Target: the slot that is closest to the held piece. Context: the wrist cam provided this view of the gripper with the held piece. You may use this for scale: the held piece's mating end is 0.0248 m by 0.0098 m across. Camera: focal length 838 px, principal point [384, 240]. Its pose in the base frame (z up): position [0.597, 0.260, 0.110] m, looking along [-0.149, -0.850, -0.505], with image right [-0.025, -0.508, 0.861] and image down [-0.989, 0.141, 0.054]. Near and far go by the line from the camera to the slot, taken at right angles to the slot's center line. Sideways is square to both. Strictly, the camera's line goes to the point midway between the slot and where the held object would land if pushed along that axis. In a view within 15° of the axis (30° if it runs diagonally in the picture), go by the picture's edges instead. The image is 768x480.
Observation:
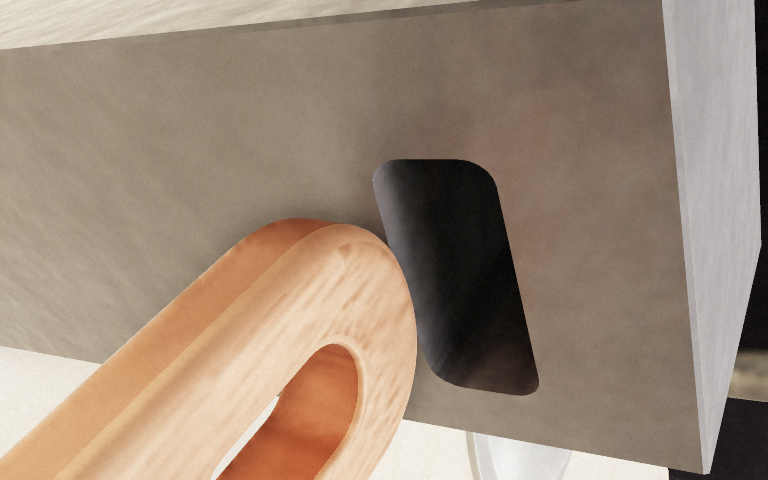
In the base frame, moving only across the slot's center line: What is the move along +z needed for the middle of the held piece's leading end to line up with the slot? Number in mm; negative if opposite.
7.0
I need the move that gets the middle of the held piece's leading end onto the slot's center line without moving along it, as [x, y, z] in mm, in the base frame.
[-1.5, -0.7, 7.0]
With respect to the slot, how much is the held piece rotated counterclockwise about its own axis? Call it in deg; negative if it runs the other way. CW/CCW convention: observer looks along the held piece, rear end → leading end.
-1.3
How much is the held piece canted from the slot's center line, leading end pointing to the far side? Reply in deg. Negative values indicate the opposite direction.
-3.5
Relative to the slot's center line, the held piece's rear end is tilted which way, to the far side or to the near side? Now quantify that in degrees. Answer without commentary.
Far side, 3.5°
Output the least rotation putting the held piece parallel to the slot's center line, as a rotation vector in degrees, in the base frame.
[5, 2, 0]
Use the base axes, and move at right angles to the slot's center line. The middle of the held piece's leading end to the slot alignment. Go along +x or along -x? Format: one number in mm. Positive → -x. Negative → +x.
1.5
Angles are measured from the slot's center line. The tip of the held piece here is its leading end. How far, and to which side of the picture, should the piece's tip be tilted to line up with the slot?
4.1° to the left
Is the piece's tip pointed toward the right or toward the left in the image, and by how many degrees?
Toward the right, 4.1°
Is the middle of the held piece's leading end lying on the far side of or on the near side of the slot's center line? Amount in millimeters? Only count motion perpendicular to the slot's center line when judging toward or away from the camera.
Far side, 3.2 mm
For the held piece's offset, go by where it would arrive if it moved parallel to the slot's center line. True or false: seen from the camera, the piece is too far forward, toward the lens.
False
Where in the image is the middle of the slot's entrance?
[457, 285]
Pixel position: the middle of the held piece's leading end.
[378, 279]
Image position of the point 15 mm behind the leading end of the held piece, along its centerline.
[285, 385]
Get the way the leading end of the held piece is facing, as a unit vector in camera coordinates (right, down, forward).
[0.52, -0.57, 0.64]
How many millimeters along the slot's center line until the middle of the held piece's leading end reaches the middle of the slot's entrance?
2.1 mm
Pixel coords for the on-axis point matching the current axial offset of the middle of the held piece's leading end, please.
[448, 299]
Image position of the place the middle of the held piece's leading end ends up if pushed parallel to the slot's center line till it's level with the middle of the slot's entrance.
[388, 266]
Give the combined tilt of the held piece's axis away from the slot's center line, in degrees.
5.4°
